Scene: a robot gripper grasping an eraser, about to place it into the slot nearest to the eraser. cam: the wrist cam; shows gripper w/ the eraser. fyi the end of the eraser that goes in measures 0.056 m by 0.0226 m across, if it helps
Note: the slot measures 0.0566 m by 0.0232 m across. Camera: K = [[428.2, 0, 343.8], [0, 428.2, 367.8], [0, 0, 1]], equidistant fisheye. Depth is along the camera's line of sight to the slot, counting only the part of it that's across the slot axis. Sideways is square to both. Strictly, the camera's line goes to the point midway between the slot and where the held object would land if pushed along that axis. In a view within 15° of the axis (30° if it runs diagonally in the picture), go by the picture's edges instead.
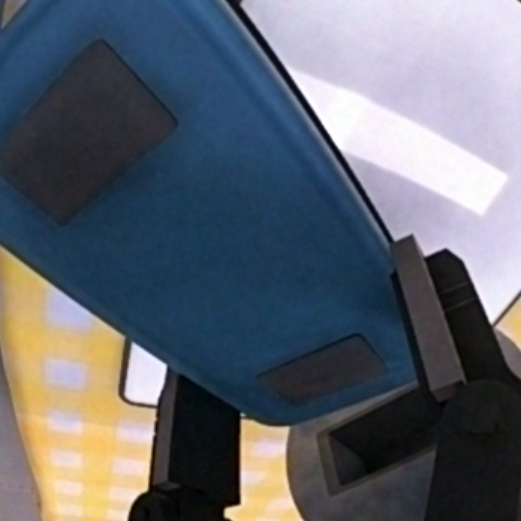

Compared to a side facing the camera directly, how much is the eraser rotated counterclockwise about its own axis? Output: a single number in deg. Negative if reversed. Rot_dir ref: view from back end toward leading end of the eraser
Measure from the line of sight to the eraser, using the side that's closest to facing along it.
-28.9
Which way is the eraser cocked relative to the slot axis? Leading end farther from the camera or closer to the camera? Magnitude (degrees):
Farther, 1.2°
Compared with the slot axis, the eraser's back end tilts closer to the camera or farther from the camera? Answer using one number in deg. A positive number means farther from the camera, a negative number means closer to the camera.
-1.2
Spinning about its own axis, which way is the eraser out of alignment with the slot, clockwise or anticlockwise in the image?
It's out clockwise.
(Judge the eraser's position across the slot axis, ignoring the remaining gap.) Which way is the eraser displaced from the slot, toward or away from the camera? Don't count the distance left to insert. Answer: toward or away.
away
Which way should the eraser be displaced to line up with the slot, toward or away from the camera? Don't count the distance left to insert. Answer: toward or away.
toward
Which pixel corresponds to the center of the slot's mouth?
[402, 426]
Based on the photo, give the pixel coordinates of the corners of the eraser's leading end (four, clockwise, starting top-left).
[285, 368], [416, 313], [434, 377], [288, 430]
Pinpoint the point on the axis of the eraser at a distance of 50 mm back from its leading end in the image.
[243, 261]
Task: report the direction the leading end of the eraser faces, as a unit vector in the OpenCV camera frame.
[0.46, 0.46, 0.76]
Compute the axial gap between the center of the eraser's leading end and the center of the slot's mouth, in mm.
34.8 mm
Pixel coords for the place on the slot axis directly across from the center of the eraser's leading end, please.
[358, 380]
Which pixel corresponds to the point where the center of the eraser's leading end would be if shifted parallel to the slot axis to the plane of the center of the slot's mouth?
[396, 419]
